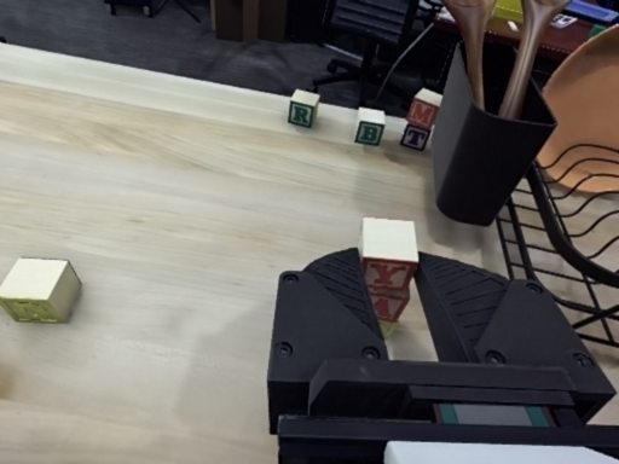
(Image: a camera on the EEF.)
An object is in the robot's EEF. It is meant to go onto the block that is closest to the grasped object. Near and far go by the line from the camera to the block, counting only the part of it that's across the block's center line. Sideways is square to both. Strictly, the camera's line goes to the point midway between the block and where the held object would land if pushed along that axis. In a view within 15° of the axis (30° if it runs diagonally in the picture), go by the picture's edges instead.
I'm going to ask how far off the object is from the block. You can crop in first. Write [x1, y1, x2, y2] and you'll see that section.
[320, 210, 450, 340]
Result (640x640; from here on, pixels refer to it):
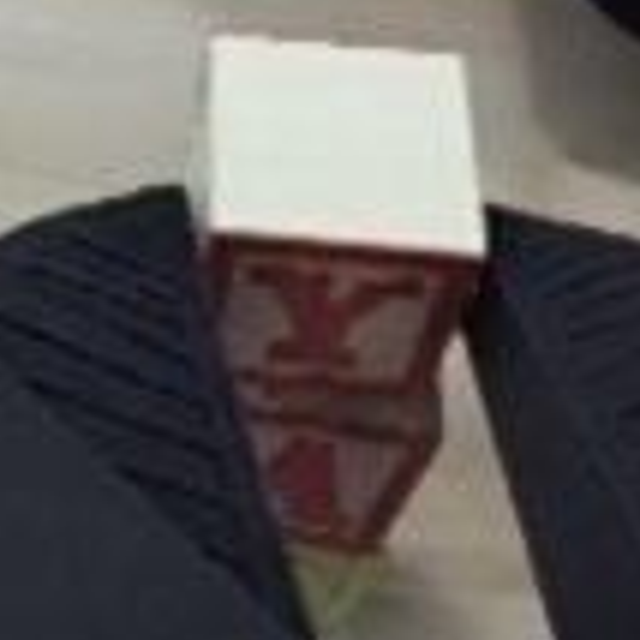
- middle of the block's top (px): (322, 317)
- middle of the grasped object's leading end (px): (297, 288)
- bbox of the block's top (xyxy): [204, 204, 448, 440]
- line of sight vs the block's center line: 41°
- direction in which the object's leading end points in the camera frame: [-0.02, 0.66, 0.75]
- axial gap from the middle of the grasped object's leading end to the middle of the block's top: 3.1 mm
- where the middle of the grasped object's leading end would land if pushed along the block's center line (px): (290, 303)
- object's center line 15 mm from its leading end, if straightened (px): (333, 211)

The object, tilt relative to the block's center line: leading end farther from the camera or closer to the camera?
farther

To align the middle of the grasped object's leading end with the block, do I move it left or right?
right

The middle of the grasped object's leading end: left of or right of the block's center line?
left

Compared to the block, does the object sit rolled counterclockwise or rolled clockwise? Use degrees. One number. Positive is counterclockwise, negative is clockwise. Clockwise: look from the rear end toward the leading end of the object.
1

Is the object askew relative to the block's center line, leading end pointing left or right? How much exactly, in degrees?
5° right

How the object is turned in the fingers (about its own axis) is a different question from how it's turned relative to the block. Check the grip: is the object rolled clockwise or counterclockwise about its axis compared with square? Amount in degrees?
4° clockwise
